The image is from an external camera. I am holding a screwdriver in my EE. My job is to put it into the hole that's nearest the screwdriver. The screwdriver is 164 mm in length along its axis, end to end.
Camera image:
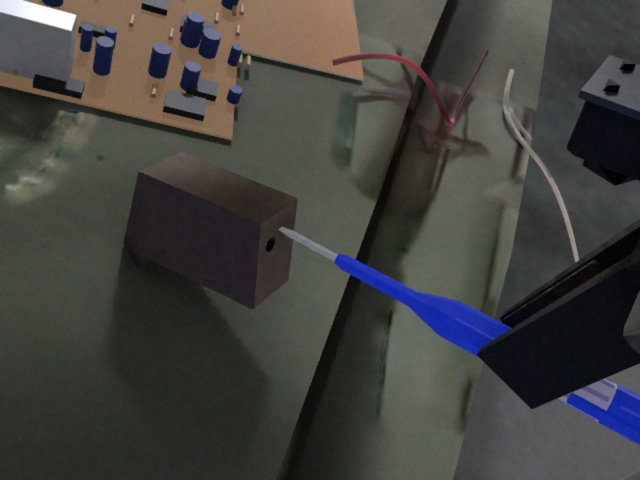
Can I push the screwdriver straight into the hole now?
No. Swing the screwdriver's tail end 4.8 deg up in the image and 3.8 deg closer to the camera, pivoting on its leading end. Shift the screwdriver 7.7 mm down in the image and 1.1 mm closer to the camera. Then slide it straight in.
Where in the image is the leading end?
(280, 228)
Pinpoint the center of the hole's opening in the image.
(270, 244)
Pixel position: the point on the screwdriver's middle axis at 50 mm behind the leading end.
(389, 286)
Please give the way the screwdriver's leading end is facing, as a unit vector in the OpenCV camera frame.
[-0.84, -0.44, 0.32]
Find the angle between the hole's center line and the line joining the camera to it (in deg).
63.7 deg
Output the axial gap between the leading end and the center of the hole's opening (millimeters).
0.4 mm
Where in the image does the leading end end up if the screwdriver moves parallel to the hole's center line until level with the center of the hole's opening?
(279, 227)
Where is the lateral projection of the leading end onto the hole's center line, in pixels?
(271, 245)
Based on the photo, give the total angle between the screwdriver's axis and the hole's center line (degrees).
6.1 deg
